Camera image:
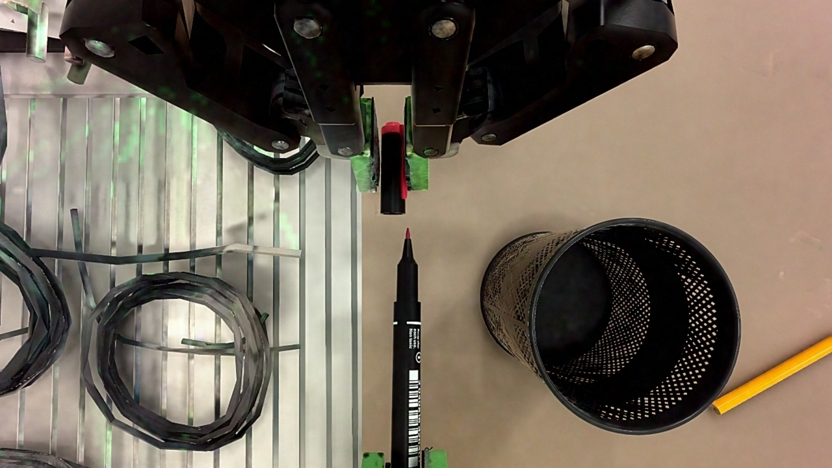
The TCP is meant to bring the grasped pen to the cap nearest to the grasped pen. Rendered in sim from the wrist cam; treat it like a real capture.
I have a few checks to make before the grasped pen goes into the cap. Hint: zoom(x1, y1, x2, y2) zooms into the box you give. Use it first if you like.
zoom(320, 190, 440, 310)
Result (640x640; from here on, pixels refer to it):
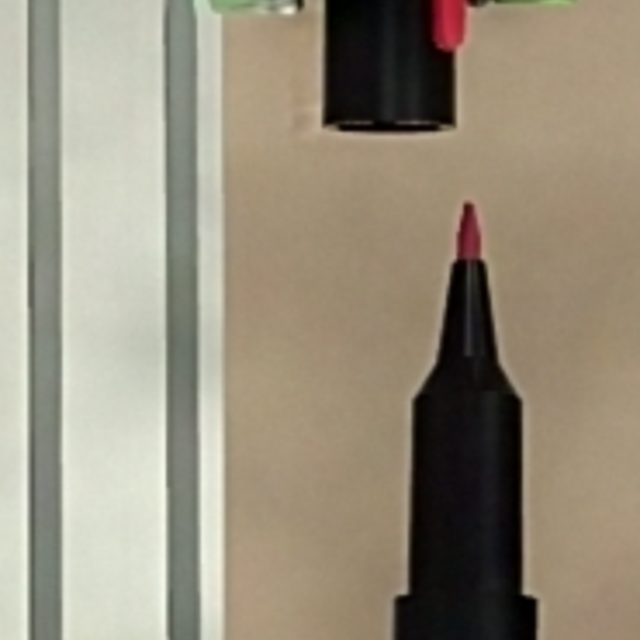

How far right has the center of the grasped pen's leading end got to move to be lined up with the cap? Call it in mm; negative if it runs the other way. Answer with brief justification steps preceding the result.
Leading end at [469, 201], cap at [389, 128]
Gap along the axis ≈ 6.1 mm
Pushed straight in, it lands at [469, 123]
Its miss has a component of 80.4 px right
Scale that way ≈ 12.6 px/mm
Offset = 80.4 / 12.6 = 6.4 mm
Answer: -6.4

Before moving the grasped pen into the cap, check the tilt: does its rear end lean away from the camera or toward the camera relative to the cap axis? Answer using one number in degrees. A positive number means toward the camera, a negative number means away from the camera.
14
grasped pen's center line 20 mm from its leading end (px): [467, 453]
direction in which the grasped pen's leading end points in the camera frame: [0.00, -0.96, 0.28]
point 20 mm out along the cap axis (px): [388, 377]
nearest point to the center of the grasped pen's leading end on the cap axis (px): [389, 204]
